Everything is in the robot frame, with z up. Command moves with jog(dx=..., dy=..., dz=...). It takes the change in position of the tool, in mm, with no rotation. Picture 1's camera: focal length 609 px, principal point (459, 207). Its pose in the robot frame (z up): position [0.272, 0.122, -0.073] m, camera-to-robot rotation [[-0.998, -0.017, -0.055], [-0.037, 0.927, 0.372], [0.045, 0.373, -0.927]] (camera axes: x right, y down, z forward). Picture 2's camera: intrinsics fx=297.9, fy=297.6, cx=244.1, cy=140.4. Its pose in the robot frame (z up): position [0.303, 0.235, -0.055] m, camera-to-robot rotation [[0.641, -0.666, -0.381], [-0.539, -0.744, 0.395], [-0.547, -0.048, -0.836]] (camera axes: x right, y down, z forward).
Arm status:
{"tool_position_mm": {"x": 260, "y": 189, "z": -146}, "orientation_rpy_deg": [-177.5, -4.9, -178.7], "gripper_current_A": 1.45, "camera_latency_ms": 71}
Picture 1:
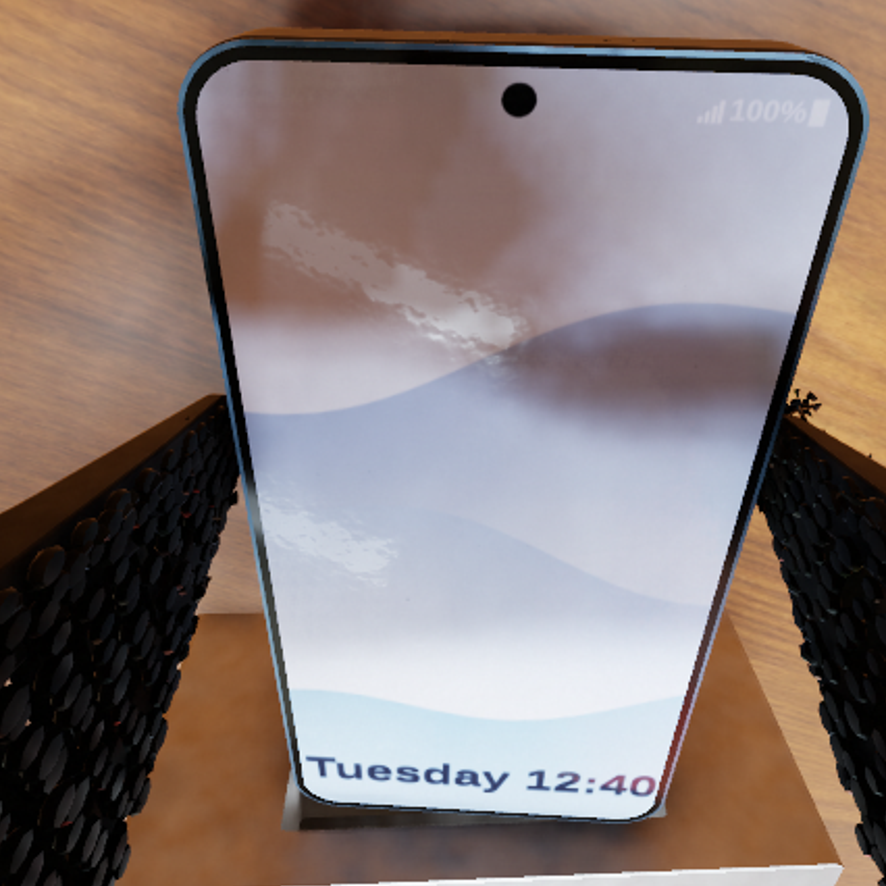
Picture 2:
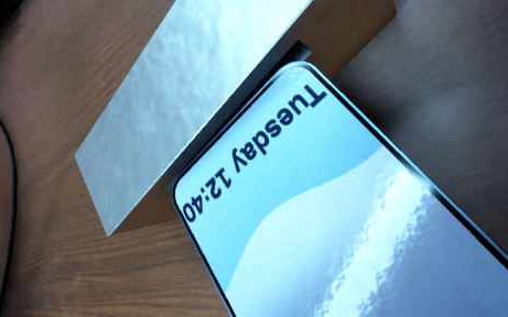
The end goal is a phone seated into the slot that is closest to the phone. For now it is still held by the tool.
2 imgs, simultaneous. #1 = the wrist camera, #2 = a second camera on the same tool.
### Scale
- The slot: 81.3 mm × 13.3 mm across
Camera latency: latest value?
71 ms

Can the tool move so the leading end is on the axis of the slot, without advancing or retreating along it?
jog(dx=0, dy=0, dz=-2)
